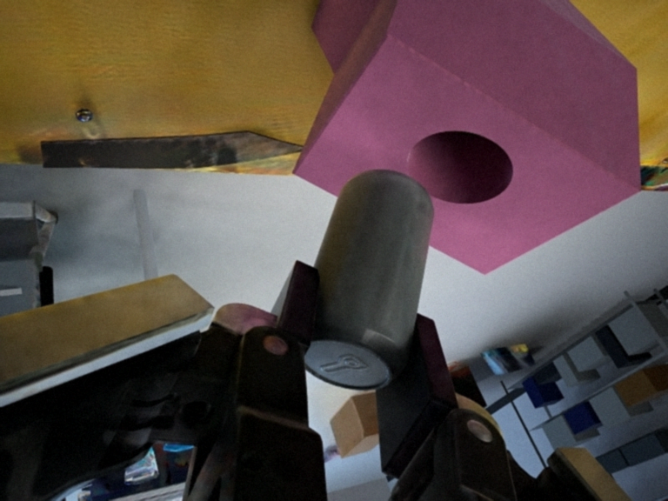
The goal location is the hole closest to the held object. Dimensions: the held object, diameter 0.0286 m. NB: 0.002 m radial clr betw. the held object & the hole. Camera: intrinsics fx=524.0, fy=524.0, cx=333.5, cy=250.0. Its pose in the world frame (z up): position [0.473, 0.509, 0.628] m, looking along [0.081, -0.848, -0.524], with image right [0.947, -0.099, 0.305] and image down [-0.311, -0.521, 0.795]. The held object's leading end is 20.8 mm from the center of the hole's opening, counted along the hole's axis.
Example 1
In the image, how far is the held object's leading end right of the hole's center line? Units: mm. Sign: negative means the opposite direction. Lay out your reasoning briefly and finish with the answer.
Leading end at (386, 204), hole at (458, 170)
Gap along the axis ≈ 20.8 mm
Pushed straight in, it lands at (401, 153)
Its miss has a component of 59.4 px left
Scale that way ≈ 3.21 px/mm
Offset = 59.4 / 3.21 = 18.5 mm
Answer: -18.5
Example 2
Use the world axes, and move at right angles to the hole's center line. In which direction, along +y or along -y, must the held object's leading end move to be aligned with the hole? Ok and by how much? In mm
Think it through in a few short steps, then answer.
Move right ≈ 18.5 mm, along [0.83, -0.11, 0.56]
Move farther from the camera ≈ 1.7 mm, along [-0.11, -0.99, -0.03]
y: 18.5 × -0.11 + 1.7 × -0.99 = -3.7 mm
Answer: 3.7 mm -y
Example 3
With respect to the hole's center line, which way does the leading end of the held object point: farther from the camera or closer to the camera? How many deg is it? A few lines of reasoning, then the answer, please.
Leading end at (386, 204)
50 mm back along its center line: (348, 350)
If it were straight, that would be at (341, 359)
The difference has a component of 9.5 px closer to the camera
At about 1.5 px/mm, that's 9.5 / 1.5 = 6.3 mm
Its rear end leans asin(6.3 / 50) = 7° that way, so its leading end points farther from the camera
Answer: 7 degrees farther
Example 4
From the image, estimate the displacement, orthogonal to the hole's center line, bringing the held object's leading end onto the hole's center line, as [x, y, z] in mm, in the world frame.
[15.1, -3.6, 10.2]
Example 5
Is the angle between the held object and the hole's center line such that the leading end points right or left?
left
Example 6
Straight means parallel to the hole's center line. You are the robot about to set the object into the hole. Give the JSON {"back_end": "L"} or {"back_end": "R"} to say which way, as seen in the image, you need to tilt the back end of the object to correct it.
{"back_end": "L"}
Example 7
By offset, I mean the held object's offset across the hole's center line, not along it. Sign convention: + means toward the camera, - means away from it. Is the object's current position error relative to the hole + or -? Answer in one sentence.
The error is +.
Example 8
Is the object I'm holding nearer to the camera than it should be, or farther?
It's nearer than it should be.
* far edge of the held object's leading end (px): (381, 235)
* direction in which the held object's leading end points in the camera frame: [0.24, -0.75, 0.62]
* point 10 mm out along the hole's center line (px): (453, 194)
